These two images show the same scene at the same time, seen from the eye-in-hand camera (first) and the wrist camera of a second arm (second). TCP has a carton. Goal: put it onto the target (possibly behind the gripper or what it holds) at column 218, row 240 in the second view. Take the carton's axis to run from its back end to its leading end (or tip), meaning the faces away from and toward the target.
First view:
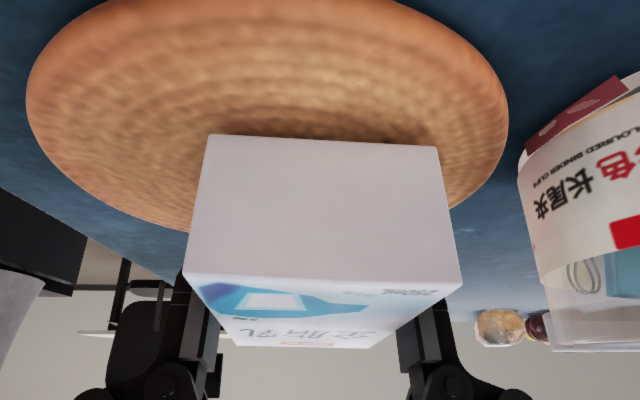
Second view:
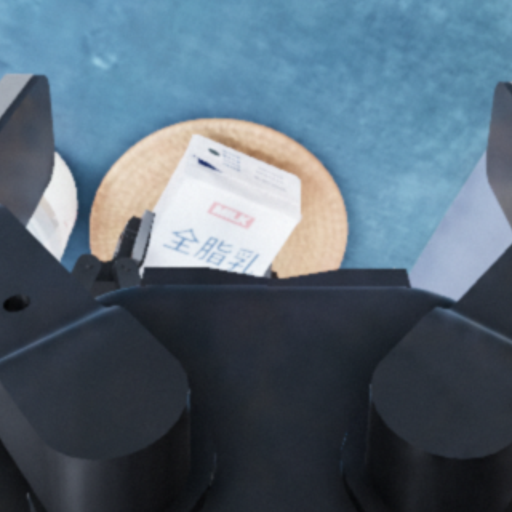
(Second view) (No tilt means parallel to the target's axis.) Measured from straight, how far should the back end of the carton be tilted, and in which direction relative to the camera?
7°, toward the camera
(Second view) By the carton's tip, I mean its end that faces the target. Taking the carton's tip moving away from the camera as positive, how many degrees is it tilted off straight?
-7°
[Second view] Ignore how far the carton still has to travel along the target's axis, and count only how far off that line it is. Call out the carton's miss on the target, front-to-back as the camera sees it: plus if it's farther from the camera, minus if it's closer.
-17.9 mm
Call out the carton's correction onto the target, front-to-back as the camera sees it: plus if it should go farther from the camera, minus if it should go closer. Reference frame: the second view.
+17.9 mm
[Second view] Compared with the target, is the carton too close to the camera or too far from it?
Too close
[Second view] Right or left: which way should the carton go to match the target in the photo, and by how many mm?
Right, 7.3 mm
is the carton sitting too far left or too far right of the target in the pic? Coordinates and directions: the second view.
too far left
